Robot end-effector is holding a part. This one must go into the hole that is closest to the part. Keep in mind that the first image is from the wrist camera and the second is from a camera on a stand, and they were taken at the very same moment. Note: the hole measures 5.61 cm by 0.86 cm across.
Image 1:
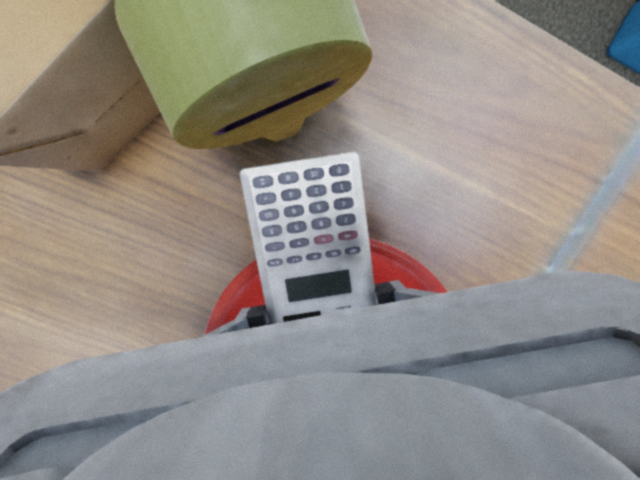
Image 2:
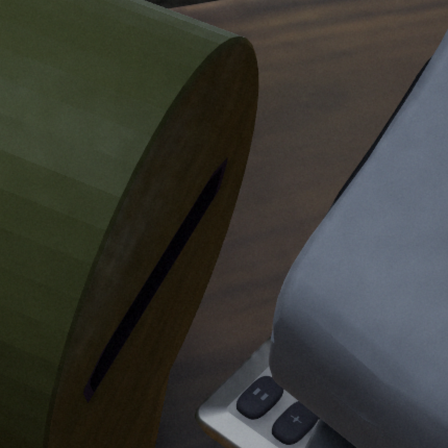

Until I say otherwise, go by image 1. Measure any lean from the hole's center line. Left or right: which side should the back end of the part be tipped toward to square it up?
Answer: Right
